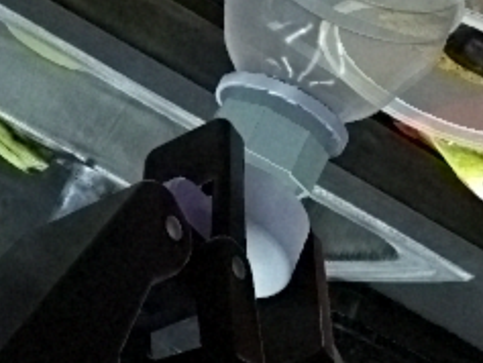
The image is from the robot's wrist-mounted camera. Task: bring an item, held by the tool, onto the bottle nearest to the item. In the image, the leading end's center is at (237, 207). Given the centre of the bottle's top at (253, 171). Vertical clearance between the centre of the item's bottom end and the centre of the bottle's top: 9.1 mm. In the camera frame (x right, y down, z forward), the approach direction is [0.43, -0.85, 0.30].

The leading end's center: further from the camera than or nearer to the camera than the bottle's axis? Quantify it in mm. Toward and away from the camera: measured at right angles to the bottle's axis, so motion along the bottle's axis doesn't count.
further, 0.1 mm
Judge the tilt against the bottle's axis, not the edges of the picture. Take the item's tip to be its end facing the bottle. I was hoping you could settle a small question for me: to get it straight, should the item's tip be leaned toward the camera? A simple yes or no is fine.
Yes
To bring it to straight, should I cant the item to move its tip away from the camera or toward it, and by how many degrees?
Tip toward the camera, 23°
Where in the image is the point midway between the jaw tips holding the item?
(238, 195)
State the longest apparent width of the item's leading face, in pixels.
151 px
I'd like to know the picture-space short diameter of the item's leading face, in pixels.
85 px
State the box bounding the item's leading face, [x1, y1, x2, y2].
[168, 154, 309, 254]
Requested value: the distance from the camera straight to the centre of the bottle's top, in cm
18.6 cm
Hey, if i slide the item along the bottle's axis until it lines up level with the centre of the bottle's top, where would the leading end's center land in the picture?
(254, 171)
